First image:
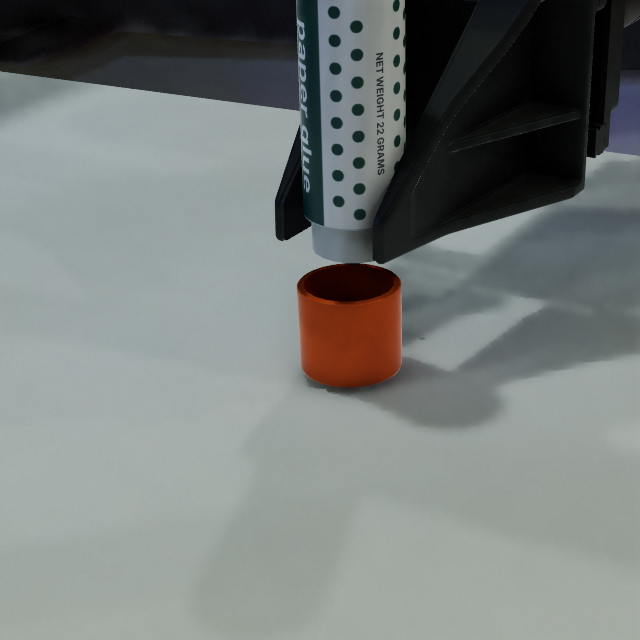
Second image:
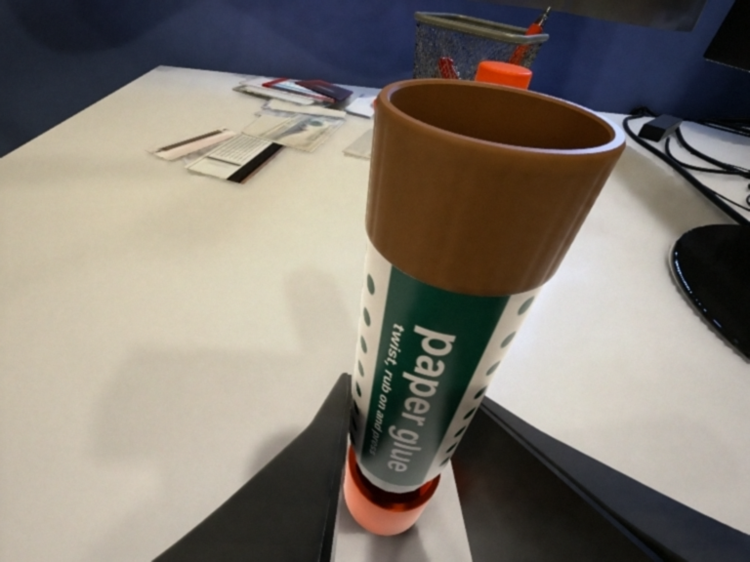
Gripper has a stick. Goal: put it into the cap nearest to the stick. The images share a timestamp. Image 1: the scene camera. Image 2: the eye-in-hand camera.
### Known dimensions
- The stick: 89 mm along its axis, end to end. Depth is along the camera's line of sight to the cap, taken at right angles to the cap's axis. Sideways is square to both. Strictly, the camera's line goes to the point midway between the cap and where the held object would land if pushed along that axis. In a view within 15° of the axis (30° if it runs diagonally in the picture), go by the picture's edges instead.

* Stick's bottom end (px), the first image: (355, 245)
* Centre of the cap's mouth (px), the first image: (348, 283)
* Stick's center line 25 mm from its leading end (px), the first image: (353, 158)
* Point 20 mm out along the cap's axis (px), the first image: (346, 214)
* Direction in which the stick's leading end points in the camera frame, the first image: [0.03, 0.90, 0.44]
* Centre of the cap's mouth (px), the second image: (395, 457)
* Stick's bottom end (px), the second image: (396, 447)
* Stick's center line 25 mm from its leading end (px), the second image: (410, 399)
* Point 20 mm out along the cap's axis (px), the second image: (406, 426)
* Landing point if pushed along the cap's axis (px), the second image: (390, 462)
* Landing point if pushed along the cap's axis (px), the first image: (356, 282)
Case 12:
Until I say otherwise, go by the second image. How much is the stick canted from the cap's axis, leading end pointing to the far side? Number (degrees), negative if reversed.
0
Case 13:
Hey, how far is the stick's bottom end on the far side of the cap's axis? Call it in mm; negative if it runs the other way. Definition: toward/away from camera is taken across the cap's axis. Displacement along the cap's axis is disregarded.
-2.0
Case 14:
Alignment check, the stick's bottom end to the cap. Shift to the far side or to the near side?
Far side
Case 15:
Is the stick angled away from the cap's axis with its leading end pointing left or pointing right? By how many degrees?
Right, 1°
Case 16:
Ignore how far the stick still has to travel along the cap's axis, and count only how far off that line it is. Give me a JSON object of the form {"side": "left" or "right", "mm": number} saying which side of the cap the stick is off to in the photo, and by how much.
{"side": "left", "mm": 0.8}
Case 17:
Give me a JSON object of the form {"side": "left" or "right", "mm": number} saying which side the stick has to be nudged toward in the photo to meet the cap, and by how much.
{"side": "right", "mm": 0.8}
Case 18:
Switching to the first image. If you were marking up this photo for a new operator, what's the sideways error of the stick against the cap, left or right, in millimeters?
Right, 2.0 mm
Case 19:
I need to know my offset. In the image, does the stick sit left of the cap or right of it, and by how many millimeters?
Right of it, 2.0 mm
